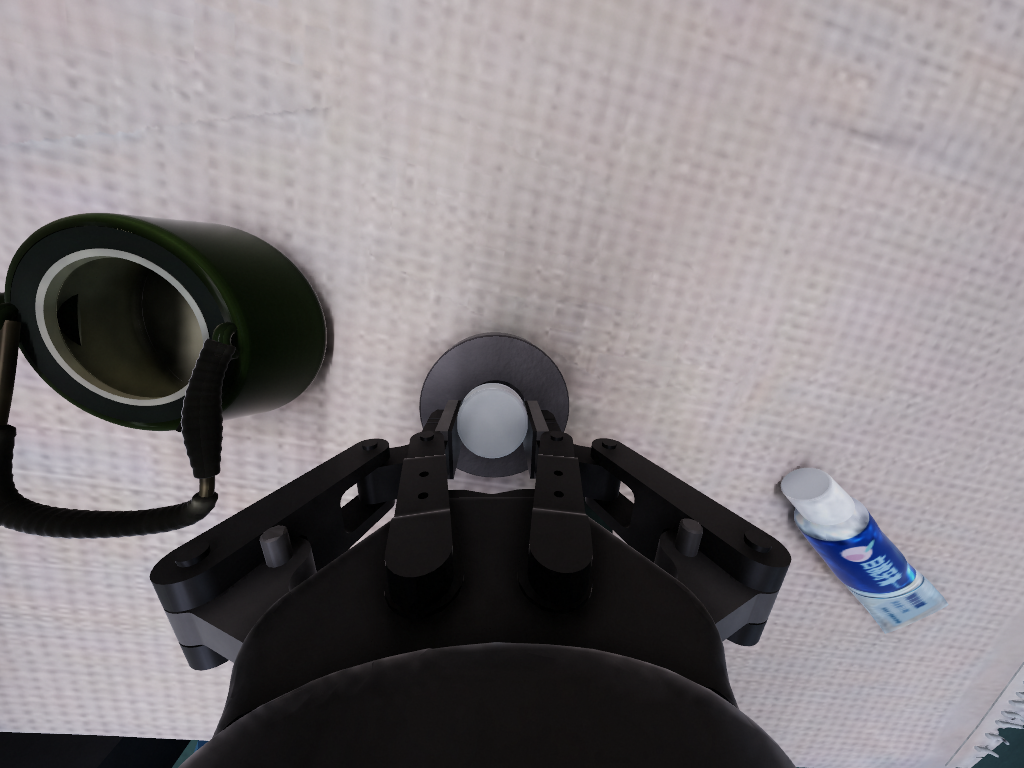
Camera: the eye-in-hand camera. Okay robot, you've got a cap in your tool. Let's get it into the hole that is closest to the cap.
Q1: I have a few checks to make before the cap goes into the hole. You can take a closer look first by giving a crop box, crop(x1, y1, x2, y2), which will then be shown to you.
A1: crop(460, 360, 580, 480)
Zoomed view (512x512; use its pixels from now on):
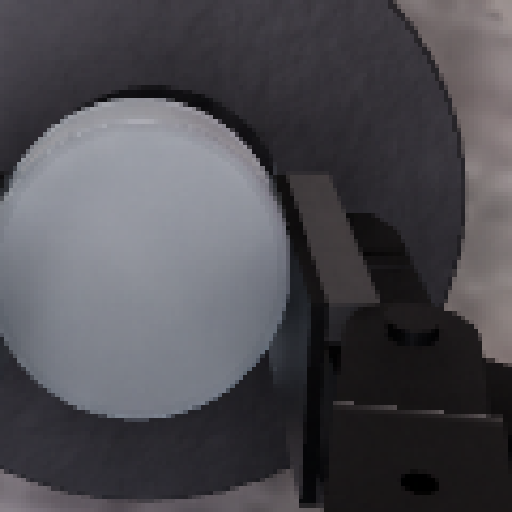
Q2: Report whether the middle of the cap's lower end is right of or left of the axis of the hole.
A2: Left
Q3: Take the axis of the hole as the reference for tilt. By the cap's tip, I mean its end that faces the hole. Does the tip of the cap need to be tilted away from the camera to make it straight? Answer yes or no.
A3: no
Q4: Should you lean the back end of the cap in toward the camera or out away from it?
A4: away
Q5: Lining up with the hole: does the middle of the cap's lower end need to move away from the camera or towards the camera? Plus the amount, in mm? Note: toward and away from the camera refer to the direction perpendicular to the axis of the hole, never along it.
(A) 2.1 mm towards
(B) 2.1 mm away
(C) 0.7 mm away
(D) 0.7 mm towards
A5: B
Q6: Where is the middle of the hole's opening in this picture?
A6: (152, 215)
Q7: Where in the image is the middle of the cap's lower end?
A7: (139, 239)
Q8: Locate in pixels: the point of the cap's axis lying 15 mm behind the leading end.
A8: (139, 260)
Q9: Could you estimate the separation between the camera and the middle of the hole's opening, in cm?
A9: 17.3 cm
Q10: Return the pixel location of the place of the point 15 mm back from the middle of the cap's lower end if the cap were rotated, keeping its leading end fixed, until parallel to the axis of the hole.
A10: (141, 285)
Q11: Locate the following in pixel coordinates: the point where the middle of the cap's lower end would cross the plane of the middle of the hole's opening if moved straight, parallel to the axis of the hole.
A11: (138, 201)
